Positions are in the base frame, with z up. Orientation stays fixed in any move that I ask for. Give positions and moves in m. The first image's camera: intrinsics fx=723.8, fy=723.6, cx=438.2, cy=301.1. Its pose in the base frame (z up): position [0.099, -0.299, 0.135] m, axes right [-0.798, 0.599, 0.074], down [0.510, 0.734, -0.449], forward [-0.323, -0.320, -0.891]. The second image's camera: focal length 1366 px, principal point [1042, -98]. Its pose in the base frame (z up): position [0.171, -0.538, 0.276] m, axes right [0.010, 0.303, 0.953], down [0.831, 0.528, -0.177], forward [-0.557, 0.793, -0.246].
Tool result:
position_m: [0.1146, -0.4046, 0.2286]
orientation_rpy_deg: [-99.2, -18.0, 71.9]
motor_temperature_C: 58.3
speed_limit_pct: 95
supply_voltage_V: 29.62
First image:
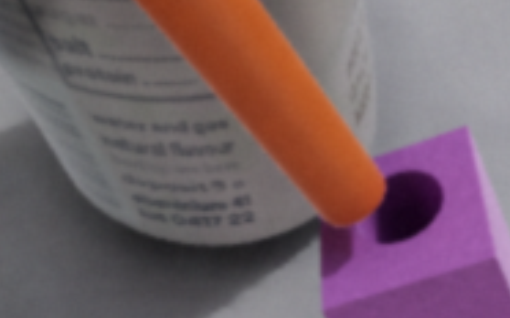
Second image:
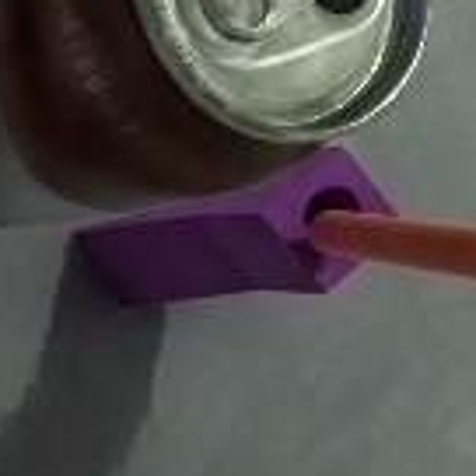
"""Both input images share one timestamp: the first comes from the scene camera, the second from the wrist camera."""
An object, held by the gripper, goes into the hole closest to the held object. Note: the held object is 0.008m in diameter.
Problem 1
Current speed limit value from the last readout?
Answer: 95%
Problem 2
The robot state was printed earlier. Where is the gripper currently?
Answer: [0.1146, -0.4046, 0.2286]
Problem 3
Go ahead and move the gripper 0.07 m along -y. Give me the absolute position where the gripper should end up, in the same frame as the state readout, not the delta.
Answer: [0.1146, -0.4746, 0.2286]
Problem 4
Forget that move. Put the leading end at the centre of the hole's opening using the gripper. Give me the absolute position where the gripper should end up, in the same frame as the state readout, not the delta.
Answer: [0.1102, -0.4025, 0.2261]
